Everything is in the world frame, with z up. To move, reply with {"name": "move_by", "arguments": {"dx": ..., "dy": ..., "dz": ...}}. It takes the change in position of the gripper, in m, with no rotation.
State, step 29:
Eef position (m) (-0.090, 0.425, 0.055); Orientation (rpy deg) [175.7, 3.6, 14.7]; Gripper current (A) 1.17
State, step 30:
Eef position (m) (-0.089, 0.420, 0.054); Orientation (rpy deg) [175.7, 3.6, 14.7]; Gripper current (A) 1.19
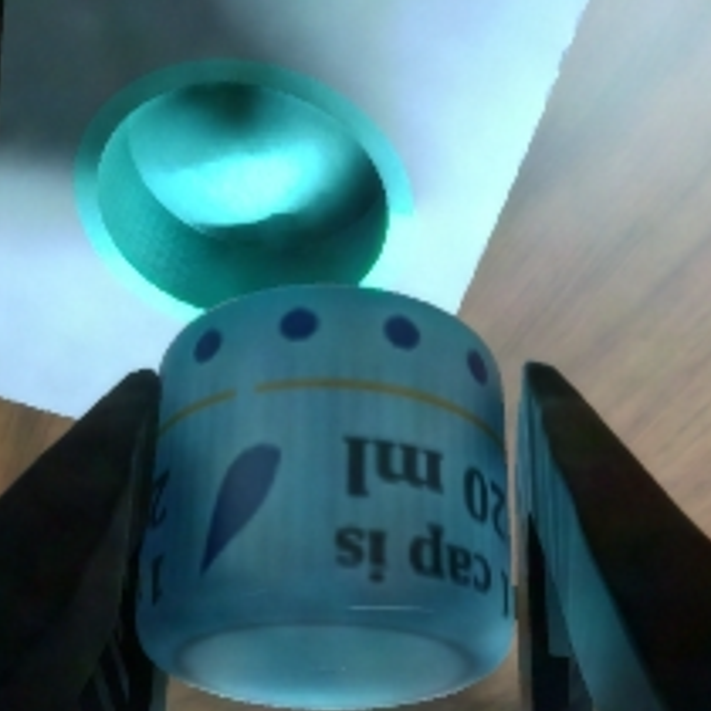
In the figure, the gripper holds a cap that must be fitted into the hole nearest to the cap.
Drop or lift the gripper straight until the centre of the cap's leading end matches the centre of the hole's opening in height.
{"name": "move_by", "arguments": {"dx": 0.000, "dy": 0.000, "dz": -0.029}}
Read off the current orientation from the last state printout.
[175.7, 3.6, 14.7]
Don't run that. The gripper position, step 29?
(-0.090, 0.425, 0.055)
